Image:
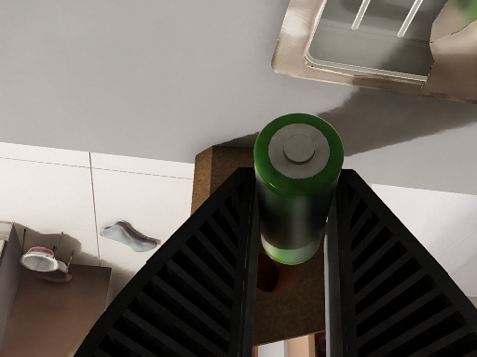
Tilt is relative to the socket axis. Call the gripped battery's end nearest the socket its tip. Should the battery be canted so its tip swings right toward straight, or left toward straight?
Left
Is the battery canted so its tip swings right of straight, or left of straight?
Right
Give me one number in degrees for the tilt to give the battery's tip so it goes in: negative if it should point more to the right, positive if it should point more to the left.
+10°
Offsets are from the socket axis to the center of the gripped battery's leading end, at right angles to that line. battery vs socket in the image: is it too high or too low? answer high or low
high
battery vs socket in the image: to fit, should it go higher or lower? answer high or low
low
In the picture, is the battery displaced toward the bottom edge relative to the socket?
No
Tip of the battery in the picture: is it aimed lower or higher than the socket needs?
lower
